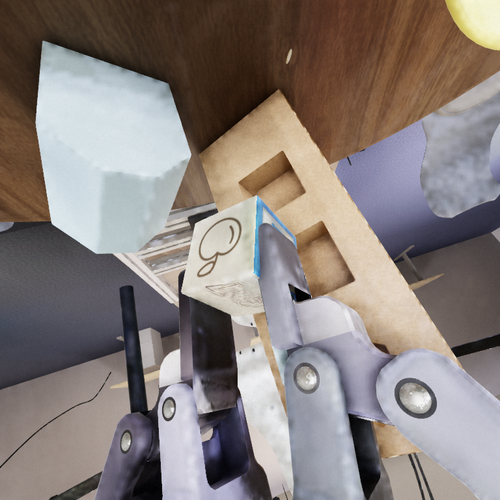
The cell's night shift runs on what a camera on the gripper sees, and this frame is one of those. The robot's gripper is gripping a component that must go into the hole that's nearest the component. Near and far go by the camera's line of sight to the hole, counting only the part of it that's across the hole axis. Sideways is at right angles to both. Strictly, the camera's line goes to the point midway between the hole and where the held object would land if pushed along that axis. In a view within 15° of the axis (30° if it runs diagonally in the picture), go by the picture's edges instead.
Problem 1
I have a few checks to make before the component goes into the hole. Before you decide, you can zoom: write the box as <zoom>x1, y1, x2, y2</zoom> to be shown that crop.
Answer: <zoom>190, 180, 390, 380</zoom>
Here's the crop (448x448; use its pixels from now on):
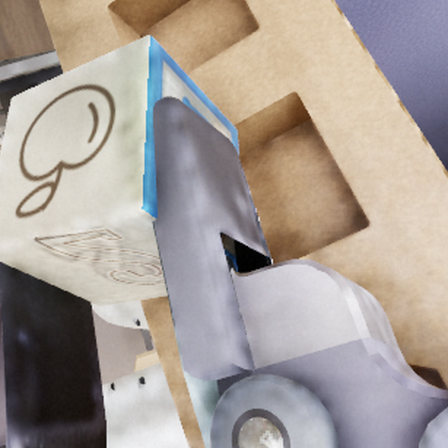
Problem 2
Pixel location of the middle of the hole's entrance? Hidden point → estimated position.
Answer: (260, 190)
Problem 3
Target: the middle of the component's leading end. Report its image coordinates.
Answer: (169, 218)
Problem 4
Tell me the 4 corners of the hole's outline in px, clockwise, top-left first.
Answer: (169, 161), (295, 90), (371, 225), (223, 293)
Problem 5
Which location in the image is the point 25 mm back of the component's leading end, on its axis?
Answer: (83, 156)
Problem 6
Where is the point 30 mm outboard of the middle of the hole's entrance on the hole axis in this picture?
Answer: (202, 153)
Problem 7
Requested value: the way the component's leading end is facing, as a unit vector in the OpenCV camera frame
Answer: [0.57, 0.46, 0.68]
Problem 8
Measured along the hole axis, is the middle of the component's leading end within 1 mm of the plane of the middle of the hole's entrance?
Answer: no
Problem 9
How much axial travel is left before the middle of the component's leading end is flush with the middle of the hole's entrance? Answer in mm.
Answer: 17.1 mm
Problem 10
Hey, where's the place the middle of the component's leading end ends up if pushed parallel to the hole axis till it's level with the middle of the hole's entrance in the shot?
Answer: (205, 230)
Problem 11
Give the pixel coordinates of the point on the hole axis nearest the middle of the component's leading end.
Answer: (230, 171)
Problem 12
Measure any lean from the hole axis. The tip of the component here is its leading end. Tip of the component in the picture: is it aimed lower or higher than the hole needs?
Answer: lower
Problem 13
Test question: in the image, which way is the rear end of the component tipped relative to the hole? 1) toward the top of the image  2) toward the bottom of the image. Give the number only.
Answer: 1
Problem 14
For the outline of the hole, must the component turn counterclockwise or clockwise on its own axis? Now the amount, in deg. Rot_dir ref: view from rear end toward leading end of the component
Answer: counterclockwise, 15°
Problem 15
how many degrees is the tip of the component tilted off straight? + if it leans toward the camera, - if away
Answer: +13°
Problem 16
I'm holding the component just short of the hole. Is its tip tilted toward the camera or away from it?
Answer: Toward the camera.
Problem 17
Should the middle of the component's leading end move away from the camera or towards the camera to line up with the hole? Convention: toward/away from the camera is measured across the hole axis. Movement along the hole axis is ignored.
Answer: towards
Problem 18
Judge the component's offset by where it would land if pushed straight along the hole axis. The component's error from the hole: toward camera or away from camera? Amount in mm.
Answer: Away from camera, 6.9 mm.
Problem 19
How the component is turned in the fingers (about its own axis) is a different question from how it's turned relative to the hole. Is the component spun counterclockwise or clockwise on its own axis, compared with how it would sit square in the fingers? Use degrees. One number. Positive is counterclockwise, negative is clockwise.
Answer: -10
